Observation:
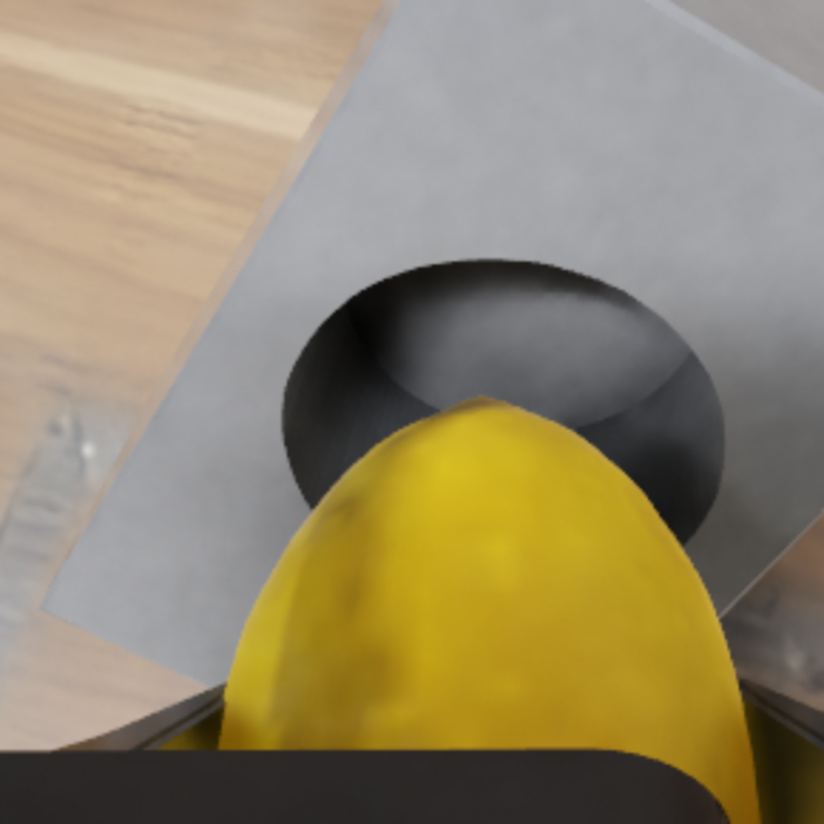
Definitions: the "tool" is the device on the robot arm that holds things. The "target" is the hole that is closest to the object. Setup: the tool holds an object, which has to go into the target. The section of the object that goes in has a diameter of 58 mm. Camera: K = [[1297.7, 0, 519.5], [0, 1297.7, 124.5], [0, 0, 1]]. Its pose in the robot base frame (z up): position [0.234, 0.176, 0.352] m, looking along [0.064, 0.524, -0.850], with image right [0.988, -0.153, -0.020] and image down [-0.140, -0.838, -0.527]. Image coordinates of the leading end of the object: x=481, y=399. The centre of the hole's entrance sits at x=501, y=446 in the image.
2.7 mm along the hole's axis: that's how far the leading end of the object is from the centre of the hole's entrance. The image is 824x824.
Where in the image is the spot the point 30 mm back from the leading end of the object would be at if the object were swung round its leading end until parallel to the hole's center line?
x=453, y=569
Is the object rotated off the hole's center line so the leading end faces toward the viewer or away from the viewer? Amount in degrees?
toward, 22.6°
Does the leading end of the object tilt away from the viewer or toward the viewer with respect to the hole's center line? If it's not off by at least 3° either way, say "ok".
toward
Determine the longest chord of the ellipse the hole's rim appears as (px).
445 px
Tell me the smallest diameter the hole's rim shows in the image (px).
345 px
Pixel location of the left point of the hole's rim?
x=281, y=413
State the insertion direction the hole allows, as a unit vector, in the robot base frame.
[0.19, 0.83, -0.52]
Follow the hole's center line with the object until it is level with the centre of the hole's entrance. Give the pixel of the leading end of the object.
x=483, y=386
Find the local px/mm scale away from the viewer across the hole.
5.7
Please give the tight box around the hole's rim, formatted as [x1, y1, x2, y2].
[282, 259, 724, 608]
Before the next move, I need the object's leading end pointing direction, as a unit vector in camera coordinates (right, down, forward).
[-0.02, -0.76, 0.64]
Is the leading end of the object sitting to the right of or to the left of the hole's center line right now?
left
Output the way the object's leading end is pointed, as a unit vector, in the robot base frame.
[0.13, 0.98, -0.14]
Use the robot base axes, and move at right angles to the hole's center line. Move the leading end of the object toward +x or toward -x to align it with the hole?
+x
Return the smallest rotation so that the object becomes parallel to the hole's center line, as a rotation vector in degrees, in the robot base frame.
[-23, 2, -5]
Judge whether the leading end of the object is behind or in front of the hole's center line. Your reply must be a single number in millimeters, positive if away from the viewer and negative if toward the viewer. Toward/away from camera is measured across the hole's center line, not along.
-9.8
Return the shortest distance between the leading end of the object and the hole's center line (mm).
10.4 mm
